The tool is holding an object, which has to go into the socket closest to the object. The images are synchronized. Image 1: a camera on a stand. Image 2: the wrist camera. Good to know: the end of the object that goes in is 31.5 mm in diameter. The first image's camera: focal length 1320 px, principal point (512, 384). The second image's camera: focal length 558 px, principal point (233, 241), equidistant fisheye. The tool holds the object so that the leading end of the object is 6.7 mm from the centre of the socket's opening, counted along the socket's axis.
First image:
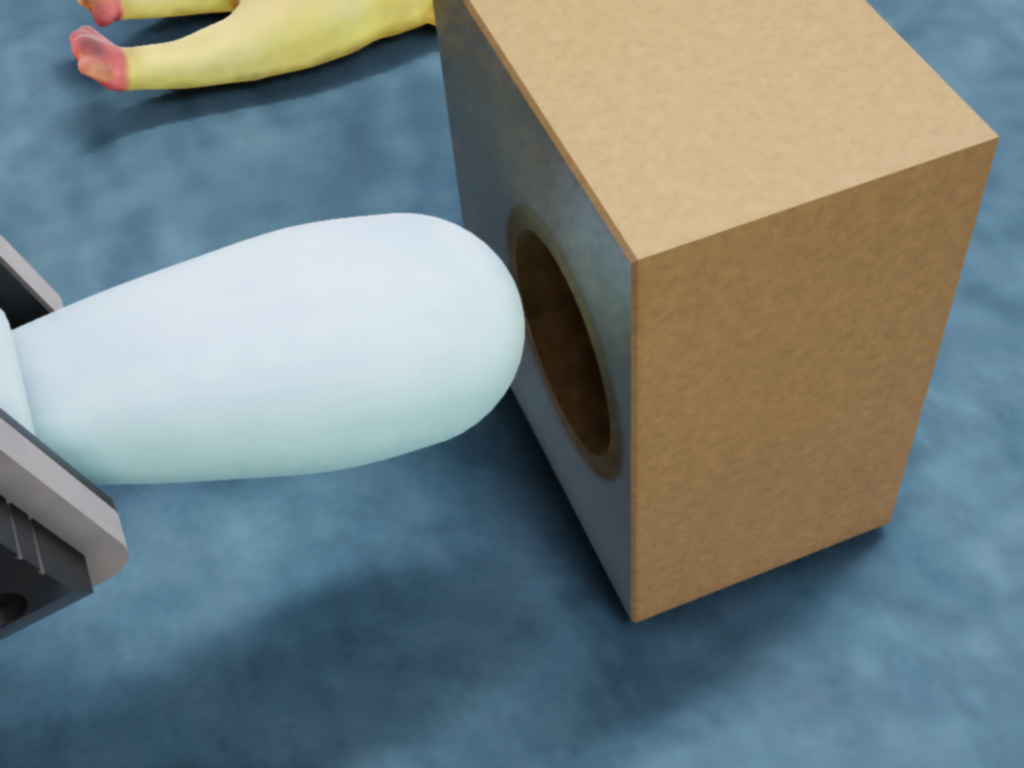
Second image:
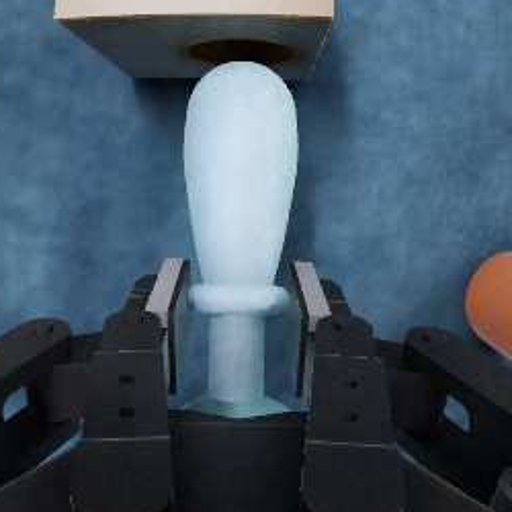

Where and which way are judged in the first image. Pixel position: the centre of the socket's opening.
(560, 343)

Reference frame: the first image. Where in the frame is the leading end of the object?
(514, 308)

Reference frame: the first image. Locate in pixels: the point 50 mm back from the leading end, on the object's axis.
(137, 386)

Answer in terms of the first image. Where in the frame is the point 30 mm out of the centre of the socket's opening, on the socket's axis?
(361, 413)

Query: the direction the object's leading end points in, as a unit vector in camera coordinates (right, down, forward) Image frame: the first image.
[0.91, -0.21, 0.35]

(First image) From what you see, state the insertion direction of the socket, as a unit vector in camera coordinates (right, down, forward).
[0.93, -0.33, 0.18]

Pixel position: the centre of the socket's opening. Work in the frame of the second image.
(241, 53)

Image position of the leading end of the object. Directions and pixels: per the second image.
(242, 66)

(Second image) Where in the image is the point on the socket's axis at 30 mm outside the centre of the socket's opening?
(238, 148)

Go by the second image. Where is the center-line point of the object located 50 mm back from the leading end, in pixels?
(239, 238)

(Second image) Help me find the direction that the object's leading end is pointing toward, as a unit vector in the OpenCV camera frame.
[0.02, -0.99, 0.11]

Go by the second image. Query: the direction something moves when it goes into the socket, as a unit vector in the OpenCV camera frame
[0.03, -0.99, -0.10]

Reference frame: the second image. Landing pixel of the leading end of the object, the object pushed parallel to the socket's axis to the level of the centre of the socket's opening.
(242, 44)

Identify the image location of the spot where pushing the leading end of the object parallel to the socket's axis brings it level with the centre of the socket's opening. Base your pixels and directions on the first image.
(560, 292)

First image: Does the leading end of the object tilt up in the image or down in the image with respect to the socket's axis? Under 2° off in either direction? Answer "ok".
Down

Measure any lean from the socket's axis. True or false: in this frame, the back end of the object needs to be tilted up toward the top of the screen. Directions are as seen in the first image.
False

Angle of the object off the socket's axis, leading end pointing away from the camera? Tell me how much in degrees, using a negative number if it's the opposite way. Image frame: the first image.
10

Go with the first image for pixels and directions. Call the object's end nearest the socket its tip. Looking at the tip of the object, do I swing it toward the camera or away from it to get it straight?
Toward

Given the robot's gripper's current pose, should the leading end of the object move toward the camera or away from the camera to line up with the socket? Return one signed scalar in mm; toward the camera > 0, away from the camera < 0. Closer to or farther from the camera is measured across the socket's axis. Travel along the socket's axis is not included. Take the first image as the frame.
-9.7
